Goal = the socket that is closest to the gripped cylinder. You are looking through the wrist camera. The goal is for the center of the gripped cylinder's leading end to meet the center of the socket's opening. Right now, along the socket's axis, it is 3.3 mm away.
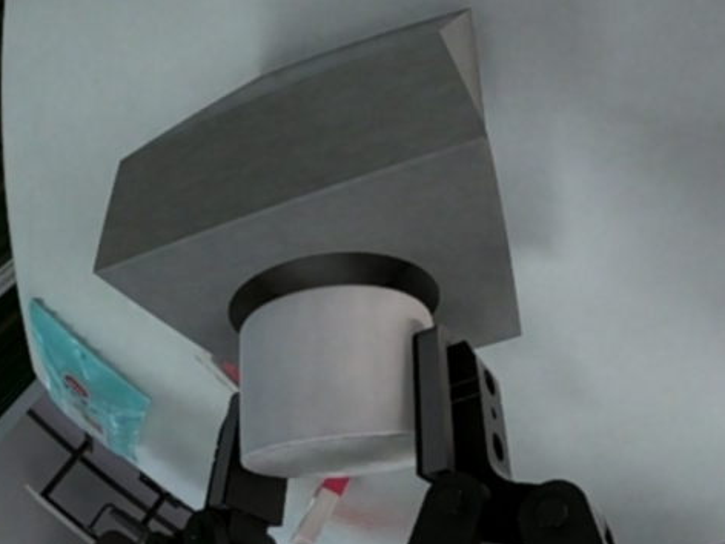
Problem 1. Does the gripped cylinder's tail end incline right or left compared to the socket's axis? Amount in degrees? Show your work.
Leading end at (336, 332)
30 mm back along its center line: (346, 435)
If it were straight, that would be at (347, 435)
The difference has a component of 1.3 px left
At about 3.9 px/mm, that's 1.3 / 3.9 = 0.3 mm
Its tail end leans asin(0.3 / 30) = 1° that way, so its leading end points right
Final answer: Left, 1°
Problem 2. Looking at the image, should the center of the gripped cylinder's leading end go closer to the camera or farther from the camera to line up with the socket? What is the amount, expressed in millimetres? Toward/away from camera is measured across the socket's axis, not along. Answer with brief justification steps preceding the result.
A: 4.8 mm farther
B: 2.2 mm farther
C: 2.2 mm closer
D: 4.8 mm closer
Leading end at (336, 332), socket at (334, 314)
Gap along the axis ≈ 3.3 mm
Pushed straight in, it lands at (335, 321)
Its miss has a component of 7.9 px farther from the camera
Scale that way ≈ 1.65 px/mm
Offset = 7.9 / 1.65 = 4.8 mm
Final answer: D
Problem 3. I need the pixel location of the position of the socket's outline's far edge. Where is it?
(339, 355)
